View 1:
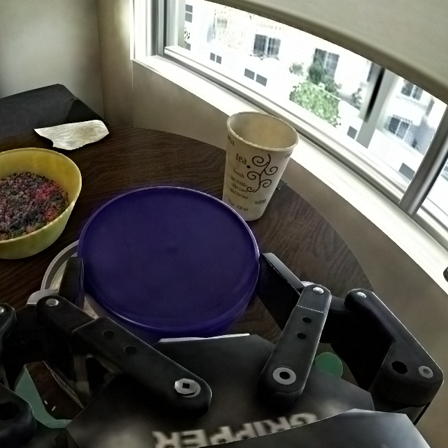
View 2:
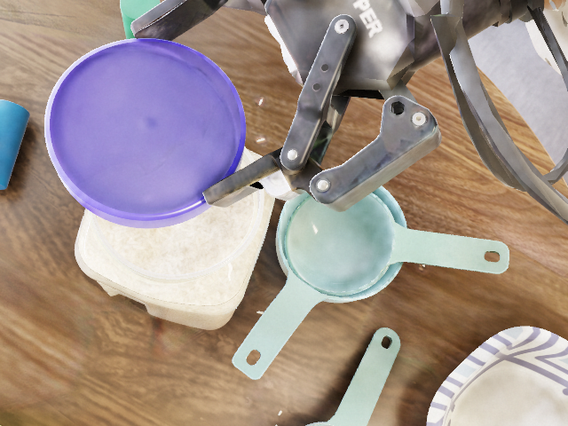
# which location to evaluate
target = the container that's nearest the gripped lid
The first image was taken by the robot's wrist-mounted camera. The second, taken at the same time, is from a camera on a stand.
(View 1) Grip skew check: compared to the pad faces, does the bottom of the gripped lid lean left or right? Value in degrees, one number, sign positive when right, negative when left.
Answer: +2
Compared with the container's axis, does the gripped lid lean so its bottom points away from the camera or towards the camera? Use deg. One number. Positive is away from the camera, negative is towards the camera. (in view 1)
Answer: +1
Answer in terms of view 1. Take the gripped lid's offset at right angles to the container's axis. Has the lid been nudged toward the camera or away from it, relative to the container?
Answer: Away from it
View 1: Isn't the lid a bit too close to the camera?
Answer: No
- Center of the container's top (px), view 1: [116, 287]
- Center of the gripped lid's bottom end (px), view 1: [168, 264]
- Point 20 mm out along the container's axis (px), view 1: [115, 265]
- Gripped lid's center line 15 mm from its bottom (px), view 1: [171, 247]
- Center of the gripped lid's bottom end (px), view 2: [149, 136]
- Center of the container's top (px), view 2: [177, 193]
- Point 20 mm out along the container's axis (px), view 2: [176, 181]
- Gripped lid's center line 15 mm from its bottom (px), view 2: [147, 123]
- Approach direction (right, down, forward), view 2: [-0.13, 0.26, 0.96]
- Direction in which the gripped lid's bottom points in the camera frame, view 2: [-0.15, 0.27, 0.95]
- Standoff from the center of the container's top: 15.1 mm
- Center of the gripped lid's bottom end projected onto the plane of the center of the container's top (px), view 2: [151, 147]
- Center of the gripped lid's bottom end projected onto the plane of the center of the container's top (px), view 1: [166, 280]
